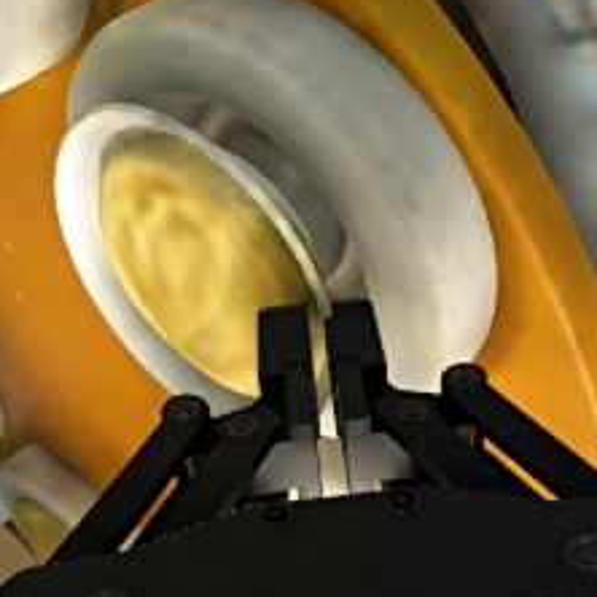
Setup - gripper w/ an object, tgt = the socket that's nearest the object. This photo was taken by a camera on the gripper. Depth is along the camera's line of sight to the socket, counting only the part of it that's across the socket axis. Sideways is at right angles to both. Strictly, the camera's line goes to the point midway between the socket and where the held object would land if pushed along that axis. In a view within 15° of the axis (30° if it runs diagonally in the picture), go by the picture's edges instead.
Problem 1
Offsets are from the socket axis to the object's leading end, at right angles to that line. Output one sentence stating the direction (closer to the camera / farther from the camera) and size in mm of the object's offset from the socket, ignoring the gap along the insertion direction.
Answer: The object is 5 mm closer to the camera.
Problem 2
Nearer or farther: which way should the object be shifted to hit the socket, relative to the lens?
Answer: Farther
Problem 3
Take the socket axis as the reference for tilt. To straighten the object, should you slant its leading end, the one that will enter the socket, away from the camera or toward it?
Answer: toward
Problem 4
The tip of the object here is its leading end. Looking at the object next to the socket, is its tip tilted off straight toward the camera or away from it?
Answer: Its tip is tilted off away from the camera.
